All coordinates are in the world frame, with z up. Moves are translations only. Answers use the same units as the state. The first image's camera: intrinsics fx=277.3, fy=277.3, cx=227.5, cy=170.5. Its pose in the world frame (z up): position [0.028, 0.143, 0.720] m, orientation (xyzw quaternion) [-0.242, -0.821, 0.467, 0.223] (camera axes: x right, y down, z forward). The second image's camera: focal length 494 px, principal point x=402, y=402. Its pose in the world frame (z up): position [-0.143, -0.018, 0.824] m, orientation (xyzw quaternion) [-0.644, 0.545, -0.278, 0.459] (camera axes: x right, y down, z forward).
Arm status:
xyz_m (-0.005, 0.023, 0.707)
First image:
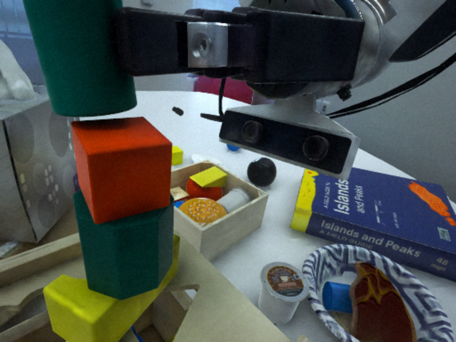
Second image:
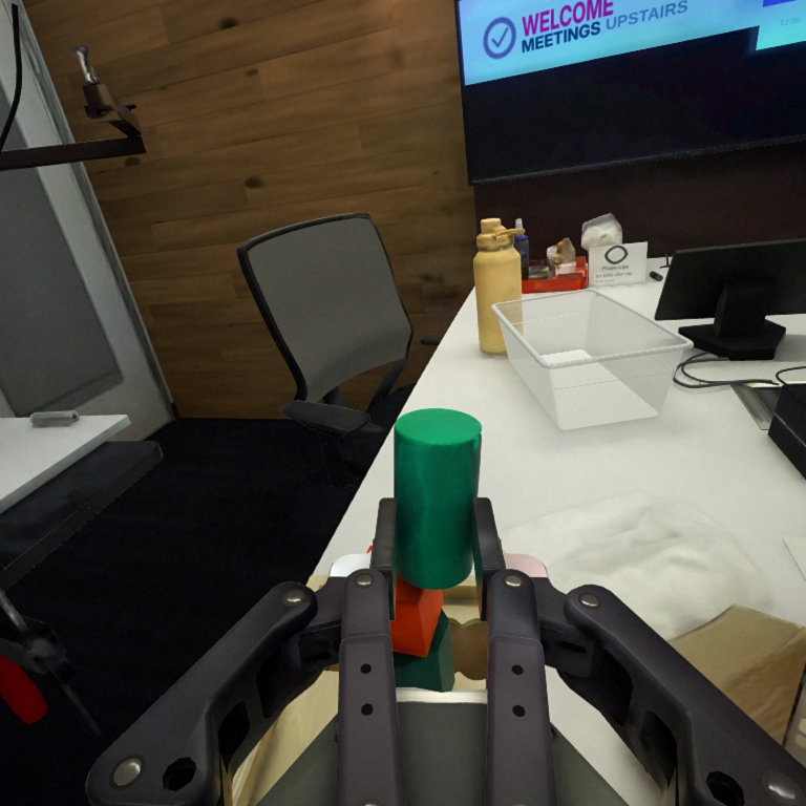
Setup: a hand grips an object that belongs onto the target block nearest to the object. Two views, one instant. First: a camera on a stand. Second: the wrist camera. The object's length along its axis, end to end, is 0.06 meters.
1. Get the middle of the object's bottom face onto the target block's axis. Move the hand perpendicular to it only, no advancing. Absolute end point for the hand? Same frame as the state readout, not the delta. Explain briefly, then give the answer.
Now at (-0.005, 0.023, 0.707)
Move by (-0.003, 0.017, 0.000)
x: -0.005 - 0.003 = -0.008
y: 0.023 + 0.017 = 0.040
z: 0.707 + 0.000 = 0.707
Answer: (-0.008, 0.040, 0.707)
